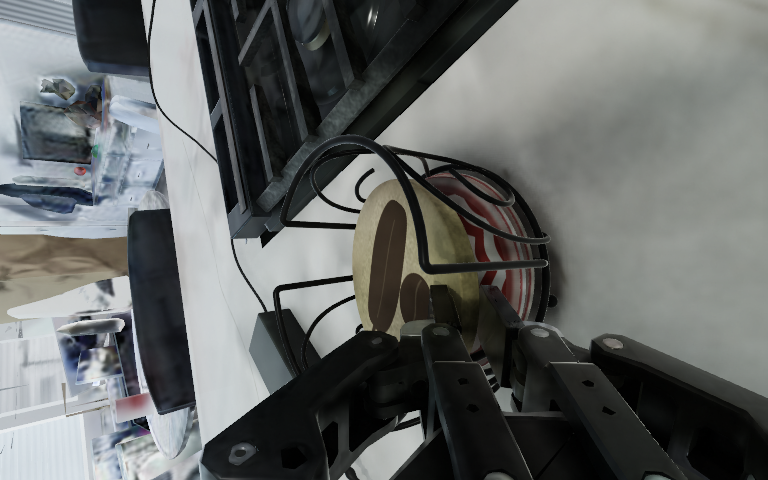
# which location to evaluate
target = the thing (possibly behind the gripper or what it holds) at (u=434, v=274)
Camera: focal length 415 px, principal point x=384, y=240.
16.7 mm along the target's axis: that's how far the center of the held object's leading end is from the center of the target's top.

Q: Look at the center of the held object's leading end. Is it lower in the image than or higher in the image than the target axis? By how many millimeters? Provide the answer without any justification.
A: 1.4 mm lower

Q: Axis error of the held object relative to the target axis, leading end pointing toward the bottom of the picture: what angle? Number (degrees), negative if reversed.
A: -1

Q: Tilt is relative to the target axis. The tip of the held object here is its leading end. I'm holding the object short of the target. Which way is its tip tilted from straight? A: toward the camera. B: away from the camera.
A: A

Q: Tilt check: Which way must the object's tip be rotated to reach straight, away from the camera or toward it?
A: The tip must be rotated 11° away from the camera.

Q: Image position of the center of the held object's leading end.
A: x=411, y=280

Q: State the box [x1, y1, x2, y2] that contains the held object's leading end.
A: [366, 179, 480, 383]

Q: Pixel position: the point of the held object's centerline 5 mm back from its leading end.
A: x=402, y=281

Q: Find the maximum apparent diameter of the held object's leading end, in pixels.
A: 205

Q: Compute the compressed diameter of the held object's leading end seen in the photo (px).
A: 111

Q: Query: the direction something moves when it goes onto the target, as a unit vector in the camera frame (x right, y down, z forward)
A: [0.77, -0.03, 0.64]

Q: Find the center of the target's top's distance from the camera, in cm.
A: 21.9 cm

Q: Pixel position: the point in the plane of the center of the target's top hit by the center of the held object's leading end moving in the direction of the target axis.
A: x=434, y=277
